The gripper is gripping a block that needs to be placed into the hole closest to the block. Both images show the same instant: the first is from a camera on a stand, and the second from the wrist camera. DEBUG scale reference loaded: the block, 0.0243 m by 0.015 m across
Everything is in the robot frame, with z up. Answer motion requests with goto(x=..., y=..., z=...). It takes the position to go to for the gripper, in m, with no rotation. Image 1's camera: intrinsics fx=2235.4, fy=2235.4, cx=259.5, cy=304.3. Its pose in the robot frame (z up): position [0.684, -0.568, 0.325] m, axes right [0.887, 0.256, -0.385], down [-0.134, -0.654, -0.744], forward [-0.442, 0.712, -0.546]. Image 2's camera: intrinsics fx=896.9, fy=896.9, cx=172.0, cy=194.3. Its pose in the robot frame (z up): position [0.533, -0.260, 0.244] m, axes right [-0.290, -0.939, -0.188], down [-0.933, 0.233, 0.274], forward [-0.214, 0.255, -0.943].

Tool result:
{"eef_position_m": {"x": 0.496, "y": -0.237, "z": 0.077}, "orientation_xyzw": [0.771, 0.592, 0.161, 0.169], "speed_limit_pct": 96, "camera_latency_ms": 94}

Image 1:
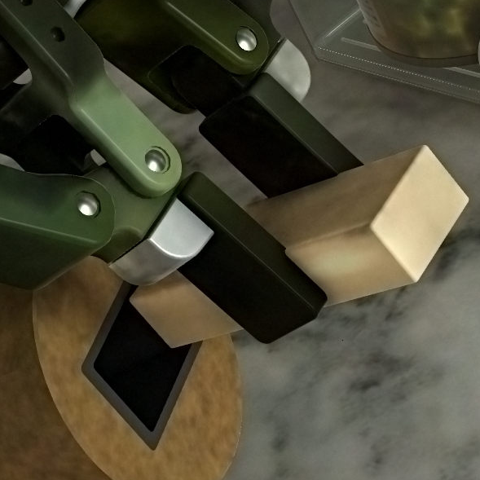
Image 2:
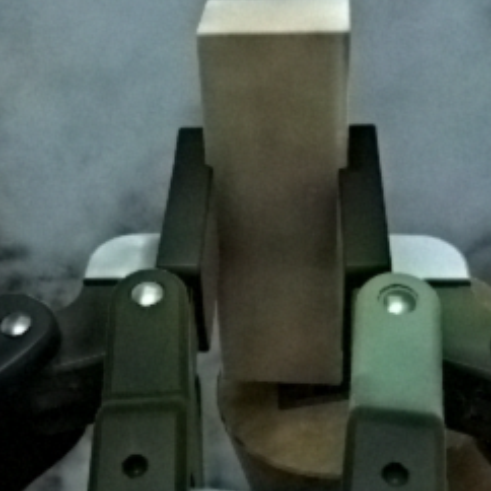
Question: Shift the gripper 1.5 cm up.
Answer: goto(x=0.496, y=-0.237, z=0.092)
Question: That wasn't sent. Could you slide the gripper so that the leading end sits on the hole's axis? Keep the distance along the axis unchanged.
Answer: goto(x=0.497, y=-0.253, z=0.074)
